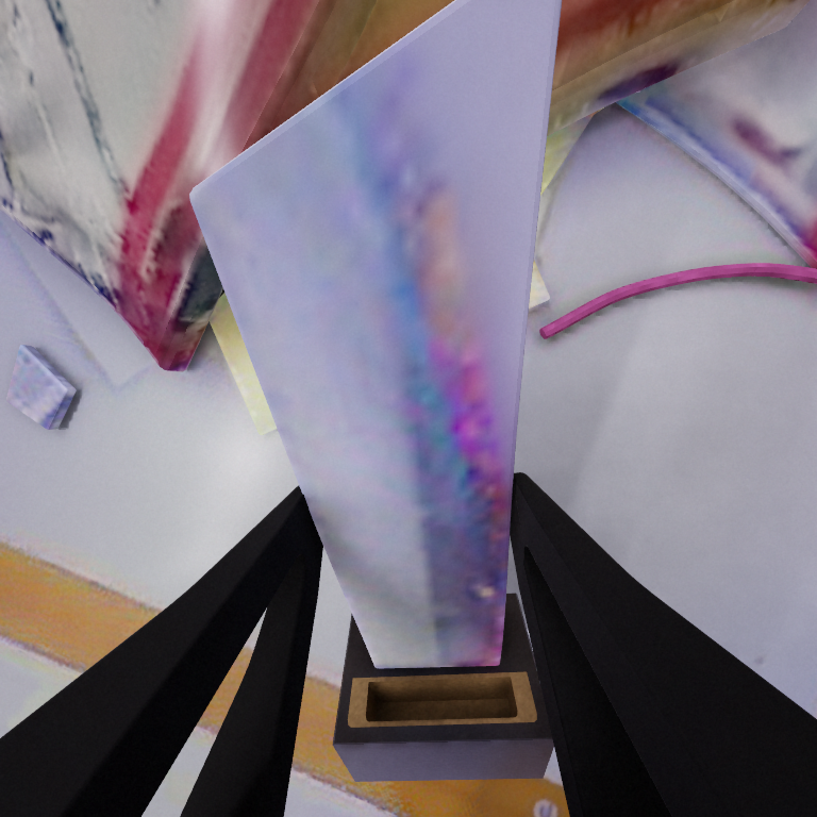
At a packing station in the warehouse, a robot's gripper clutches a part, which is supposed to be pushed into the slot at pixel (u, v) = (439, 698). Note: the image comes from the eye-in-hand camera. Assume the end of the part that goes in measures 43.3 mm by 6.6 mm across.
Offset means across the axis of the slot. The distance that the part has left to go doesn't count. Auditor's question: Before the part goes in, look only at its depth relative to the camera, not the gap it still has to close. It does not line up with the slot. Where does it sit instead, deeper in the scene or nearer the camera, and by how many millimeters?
Deeper in the scene, 11.1 mm

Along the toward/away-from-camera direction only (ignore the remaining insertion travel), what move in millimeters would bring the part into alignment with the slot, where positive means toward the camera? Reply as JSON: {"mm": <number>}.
{"mm": 11.1}
